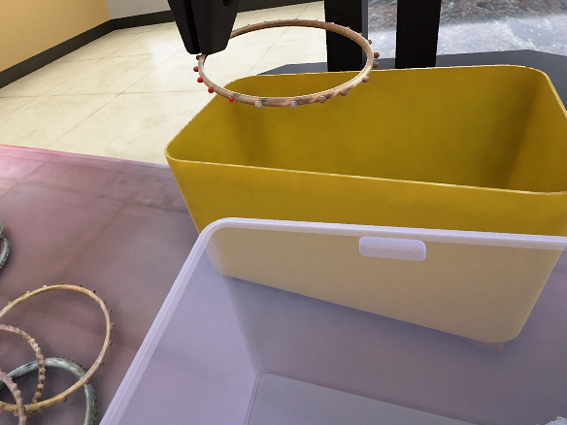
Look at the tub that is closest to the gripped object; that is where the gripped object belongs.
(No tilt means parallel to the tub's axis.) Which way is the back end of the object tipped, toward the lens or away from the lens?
Toward the lens
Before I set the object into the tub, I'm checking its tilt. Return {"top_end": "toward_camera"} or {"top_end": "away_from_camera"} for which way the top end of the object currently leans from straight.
{"top_end": "toward_camera"}
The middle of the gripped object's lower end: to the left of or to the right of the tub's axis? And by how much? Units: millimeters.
Left, 19.2 mm
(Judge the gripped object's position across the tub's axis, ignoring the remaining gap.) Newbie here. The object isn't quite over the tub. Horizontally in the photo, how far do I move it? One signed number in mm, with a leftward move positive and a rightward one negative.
-19.2 mm
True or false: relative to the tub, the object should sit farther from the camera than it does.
True
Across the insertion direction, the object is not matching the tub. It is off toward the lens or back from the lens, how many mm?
Toward the lens, 14.8 mm.
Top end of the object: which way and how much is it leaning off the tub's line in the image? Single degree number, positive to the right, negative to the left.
7°
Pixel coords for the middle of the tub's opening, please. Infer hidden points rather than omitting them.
(343, 113)
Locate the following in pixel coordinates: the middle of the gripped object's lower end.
(281, 60)
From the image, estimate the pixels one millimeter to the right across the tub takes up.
2.8
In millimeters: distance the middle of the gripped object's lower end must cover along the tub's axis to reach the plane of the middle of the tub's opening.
29.2 mm
